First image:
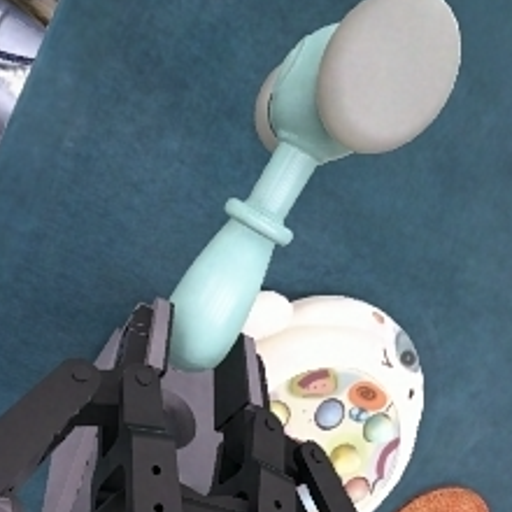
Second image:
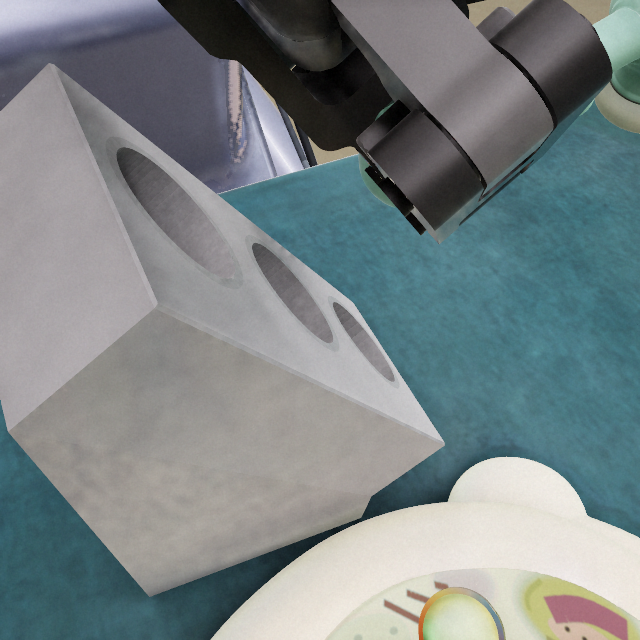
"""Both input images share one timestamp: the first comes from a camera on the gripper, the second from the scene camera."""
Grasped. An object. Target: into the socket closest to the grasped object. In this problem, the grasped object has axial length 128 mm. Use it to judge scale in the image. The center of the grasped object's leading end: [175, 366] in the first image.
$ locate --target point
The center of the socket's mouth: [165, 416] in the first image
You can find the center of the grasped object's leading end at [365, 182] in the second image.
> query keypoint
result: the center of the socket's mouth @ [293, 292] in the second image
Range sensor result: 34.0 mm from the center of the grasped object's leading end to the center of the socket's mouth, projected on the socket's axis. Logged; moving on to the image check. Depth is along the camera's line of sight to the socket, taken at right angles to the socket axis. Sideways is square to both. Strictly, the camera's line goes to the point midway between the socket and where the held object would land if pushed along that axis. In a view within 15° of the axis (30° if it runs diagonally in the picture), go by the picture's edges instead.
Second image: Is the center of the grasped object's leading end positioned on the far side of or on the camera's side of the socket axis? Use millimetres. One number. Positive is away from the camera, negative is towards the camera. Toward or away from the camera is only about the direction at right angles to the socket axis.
7.5
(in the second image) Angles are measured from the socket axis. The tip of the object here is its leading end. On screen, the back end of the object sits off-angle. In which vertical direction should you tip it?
Up
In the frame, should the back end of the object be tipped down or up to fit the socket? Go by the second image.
up
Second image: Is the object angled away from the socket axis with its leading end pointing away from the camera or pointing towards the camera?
Towards
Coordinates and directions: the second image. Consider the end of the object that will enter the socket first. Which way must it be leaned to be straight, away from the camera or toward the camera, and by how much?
Away from the camera, 17°
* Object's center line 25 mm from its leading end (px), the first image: [204, 317]
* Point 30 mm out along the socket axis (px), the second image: [378, 224]
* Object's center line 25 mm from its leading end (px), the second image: [441, 140]
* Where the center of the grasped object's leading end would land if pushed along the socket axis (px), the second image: [272, 258]
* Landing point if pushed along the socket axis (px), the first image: [141, 406]
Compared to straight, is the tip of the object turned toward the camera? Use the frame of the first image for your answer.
Yes
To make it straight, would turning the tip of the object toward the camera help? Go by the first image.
No
